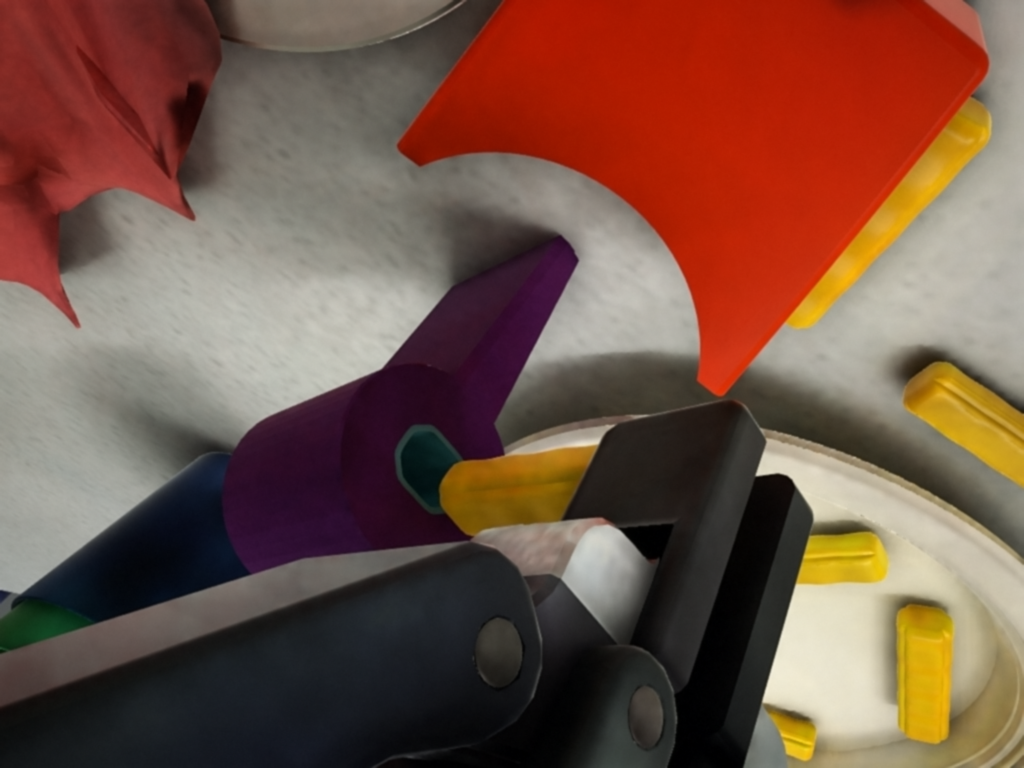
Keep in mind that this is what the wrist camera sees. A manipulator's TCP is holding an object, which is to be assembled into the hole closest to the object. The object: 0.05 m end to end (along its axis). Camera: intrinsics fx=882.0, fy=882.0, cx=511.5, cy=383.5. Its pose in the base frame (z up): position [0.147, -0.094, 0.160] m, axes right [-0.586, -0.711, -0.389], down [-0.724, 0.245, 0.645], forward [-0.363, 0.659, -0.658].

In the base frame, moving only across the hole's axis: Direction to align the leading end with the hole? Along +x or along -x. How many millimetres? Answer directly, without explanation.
+x, 4.9 mm
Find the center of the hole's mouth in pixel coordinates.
[431, 469]
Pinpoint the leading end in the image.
[461, 499]
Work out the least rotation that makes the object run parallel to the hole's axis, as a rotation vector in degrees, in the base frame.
[5, 0, 2]
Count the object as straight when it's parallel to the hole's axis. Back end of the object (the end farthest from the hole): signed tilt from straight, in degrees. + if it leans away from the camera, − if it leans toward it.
-3°
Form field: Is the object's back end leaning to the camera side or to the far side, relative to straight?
The back end leans 3° to the camera side.
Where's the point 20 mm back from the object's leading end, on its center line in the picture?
[545, 491]
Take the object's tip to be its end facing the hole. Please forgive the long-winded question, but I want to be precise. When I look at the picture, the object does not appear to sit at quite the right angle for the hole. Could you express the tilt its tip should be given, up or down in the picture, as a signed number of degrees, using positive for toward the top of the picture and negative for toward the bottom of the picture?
-5°
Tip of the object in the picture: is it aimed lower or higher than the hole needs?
higher
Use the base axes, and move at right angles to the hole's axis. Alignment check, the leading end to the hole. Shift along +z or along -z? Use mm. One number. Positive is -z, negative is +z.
+4.1
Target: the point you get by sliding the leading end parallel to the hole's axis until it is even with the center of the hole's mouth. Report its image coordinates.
[438, 504]
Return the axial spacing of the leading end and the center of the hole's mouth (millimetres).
5.9 mm
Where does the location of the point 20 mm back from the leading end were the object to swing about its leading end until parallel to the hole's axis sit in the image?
[547, 479]
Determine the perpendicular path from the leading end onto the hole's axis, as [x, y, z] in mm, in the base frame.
[4.9, 0.0, -4.1]
